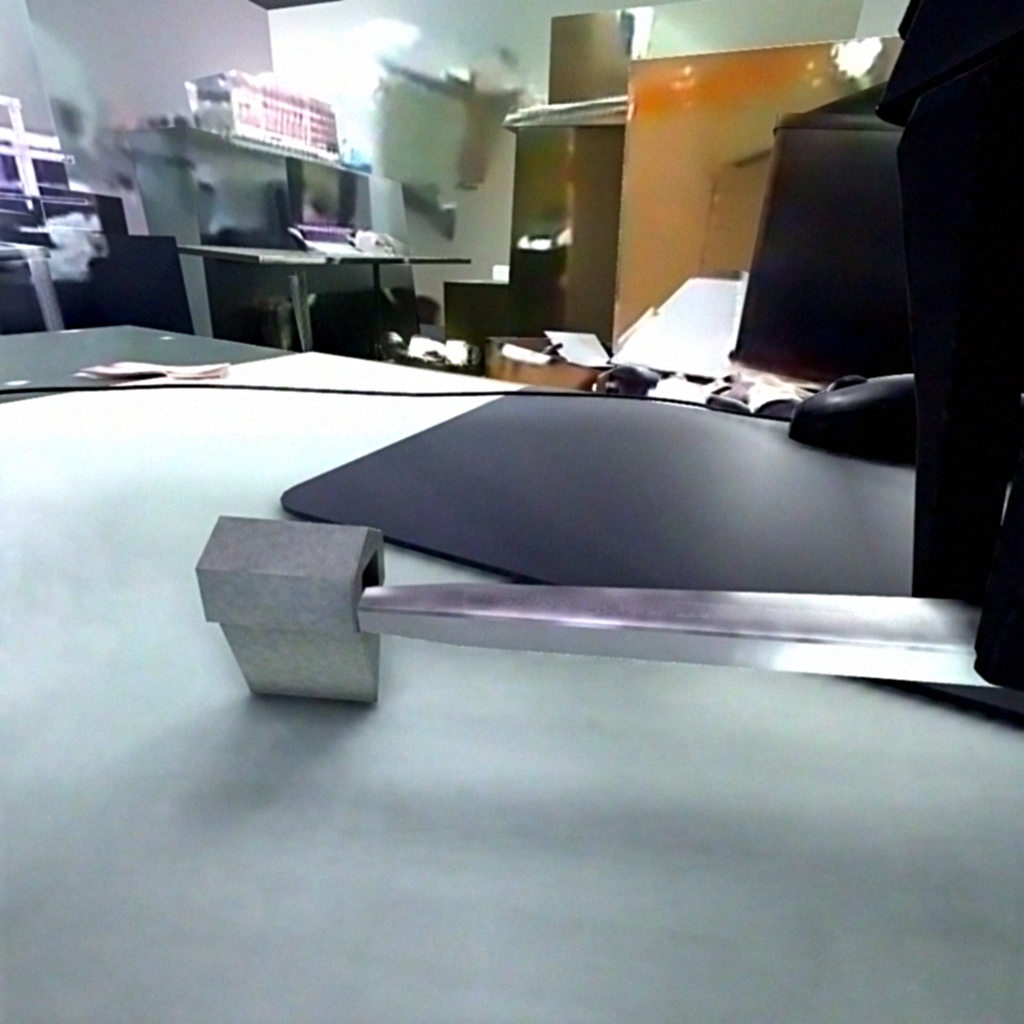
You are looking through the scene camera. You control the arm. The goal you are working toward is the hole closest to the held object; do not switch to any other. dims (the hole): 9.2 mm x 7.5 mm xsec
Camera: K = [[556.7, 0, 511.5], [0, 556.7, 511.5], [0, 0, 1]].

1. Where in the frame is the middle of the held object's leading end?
(363,608)

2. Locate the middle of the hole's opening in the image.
(370,579)

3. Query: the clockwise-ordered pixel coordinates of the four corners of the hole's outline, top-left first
(377,547), (379,583), (364,612), (361,574)

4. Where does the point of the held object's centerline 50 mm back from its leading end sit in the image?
(680,625)

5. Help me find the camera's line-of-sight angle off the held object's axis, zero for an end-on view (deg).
73.8°

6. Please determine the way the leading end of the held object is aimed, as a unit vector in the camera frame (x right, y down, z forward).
[-1.00, -0.05, 0.03]

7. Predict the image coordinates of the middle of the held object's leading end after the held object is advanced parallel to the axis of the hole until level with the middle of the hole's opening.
(357,608)

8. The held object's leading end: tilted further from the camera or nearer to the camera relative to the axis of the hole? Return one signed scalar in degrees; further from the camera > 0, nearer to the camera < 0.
+0.7

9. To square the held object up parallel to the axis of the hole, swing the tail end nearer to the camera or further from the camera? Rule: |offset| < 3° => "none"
none

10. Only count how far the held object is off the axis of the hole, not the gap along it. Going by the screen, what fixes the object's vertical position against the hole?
Bring it higher

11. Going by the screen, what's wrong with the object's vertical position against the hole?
It's low

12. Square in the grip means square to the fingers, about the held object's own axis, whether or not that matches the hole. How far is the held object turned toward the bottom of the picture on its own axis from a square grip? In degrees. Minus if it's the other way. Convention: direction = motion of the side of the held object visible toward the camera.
+7.0

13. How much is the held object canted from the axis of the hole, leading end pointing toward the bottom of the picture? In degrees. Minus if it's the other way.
+1.4

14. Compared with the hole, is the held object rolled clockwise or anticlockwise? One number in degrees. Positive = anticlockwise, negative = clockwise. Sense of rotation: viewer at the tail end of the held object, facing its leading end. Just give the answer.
+5.3

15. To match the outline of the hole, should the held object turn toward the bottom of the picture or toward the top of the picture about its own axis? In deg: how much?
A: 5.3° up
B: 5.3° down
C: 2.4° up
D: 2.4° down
A

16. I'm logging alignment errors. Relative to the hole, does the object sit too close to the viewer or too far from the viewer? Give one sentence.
It sits too close to the viewer.

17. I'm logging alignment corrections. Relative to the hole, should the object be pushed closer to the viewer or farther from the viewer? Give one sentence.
It should be pushed farther from the viewer.
